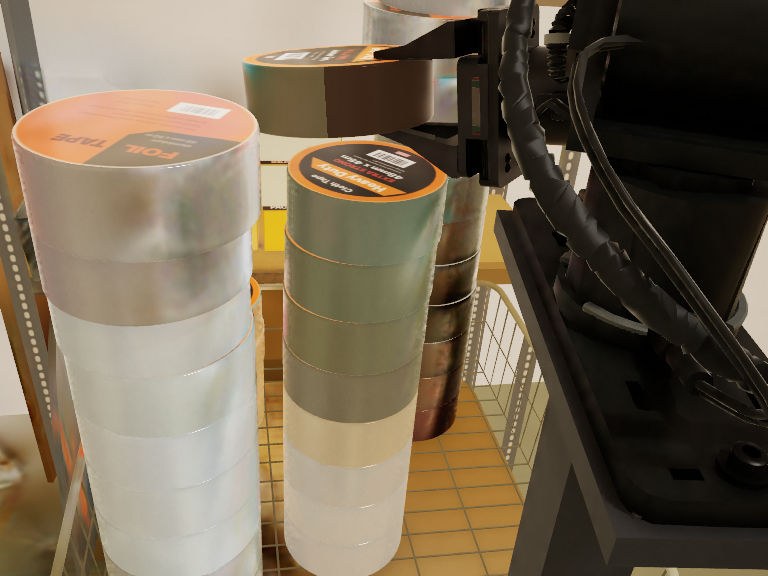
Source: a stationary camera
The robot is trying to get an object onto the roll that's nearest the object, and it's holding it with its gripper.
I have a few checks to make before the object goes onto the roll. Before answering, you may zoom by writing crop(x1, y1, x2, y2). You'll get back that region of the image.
crop(60, 0, 460, 400)
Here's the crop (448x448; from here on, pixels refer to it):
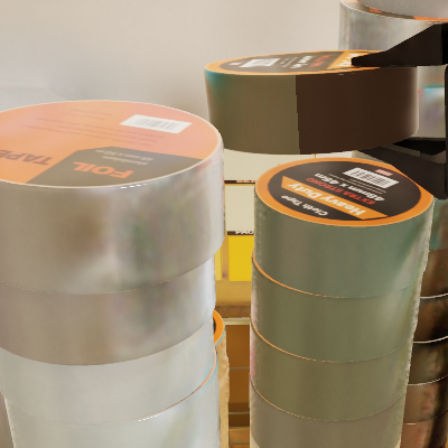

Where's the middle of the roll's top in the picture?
x=344, y=188

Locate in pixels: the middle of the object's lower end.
x=315, y=133

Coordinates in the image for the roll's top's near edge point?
x=344, y=226

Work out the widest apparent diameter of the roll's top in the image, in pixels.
180

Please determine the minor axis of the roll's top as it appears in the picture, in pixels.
68

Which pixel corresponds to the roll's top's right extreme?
x=433, y=193

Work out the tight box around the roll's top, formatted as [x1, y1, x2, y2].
[254, 156, 433, 226]

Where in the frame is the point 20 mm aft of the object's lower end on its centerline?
x=313, y=101

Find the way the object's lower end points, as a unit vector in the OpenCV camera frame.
[0.04, 0.91, 0.40]

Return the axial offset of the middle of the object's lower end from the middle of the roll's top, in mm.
44

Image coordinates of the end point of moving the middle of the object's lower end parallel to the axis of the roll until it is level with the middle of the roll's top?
x=312, y=196

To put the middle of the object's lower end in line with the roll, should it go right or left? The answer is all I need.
Right

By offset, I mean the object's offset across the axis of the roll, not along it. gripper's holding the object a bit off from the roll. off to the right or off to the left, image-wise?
to the left

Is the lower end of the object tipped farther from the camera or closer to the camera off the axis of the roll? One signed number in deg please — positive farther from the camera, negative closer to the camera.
-8

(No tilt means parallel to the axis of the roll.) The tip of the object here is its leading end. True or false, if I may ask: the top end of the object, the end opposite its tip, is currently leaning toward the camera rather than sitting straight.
False

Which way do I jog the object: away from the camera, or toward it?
away

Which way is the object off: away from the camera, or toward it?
toward

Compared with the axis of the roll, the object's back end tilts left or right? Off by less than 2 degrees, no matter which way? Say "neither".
Left
